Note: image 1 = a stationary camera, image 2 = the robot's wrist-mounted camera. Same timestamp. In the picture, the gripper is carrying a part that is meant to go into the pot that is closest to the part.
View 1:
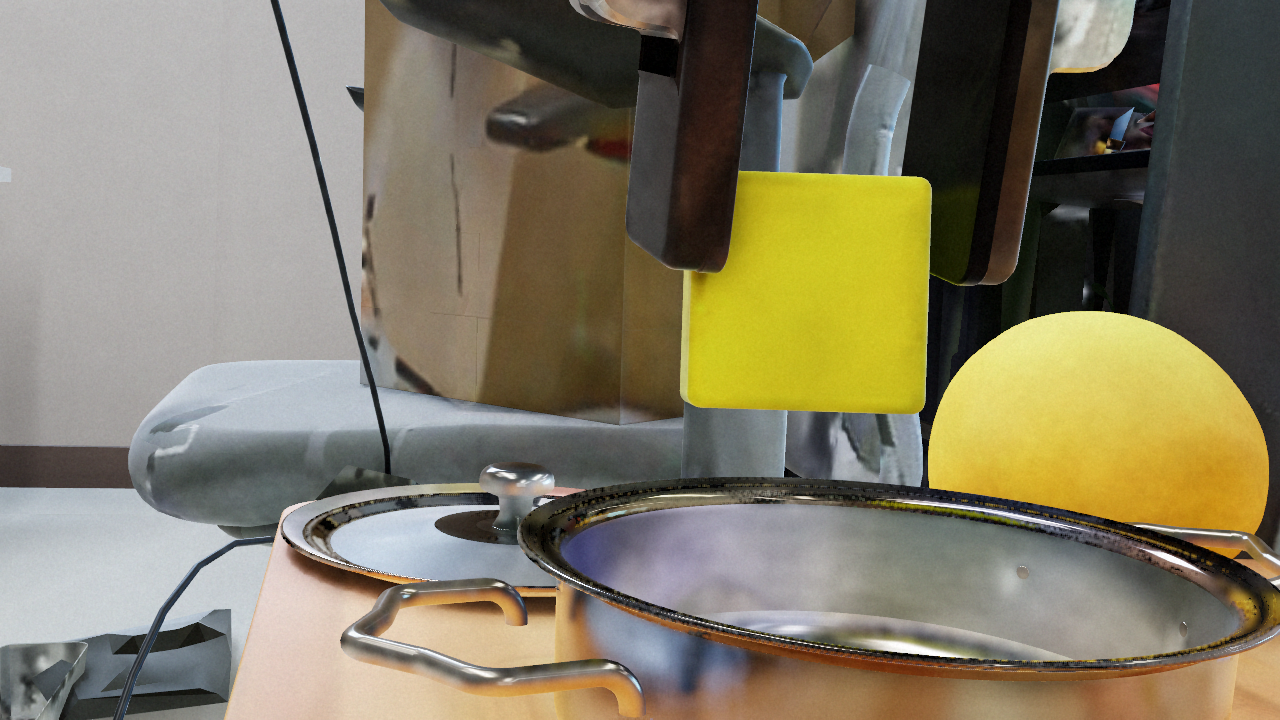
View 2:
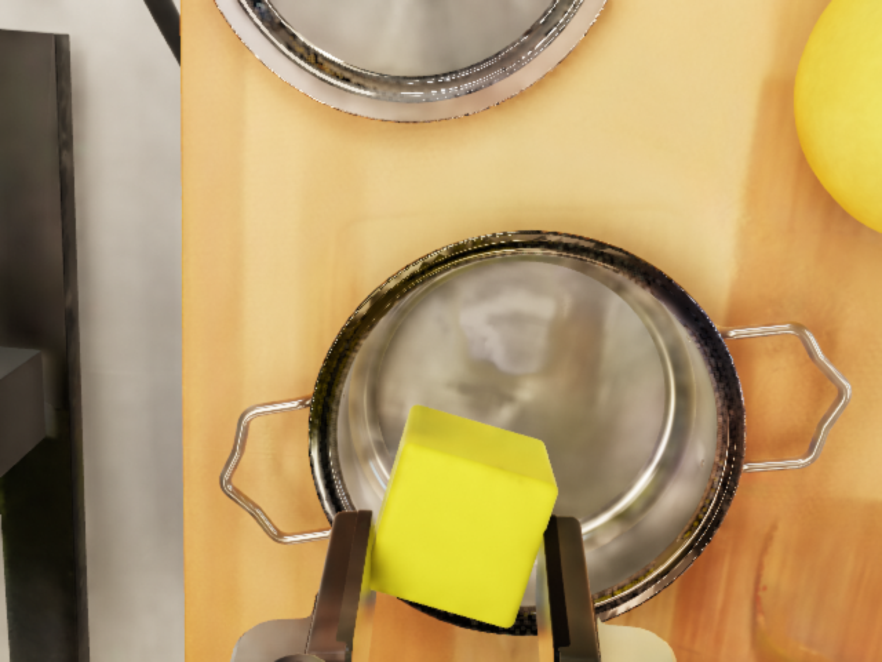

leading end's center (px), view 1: (792, 408)
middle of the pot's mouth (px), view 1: (884, 545)
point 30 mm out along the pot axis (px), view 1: (901, 327)
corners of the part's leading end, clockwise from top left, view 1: (679, 402), (881, 409), (927, 415), (687, 407)
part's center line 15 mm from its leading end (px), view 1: (796, 295)
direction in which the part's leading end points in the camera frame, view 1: [-0.03, 1.00, -0.01]
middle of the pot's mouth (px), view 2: (526, 447)
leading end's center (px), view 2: (459, 484)
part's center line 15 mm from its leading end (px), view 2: (459, 510)
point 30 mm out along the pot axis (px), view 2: (535, 508)
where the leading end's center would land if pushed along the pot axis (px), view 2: (459, 448)
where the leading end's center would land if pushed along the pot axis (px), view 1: (783, 546)
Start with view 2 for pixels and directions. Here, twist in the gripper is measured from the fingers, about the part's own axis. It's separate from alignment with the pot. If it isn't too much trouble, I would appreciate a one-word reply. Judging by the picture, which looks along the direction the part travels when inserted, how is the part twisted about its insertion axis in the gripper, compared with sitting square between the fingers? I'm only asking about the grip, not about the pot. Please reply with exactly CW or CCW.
CW
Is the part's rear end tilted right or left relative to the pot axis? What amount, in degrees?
1° right
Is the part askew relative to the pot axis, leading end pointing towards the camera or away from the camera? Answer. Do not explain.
away
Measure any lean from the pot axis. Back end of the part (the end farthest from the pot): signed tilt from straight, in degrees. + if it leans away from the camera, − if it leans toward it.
-6°
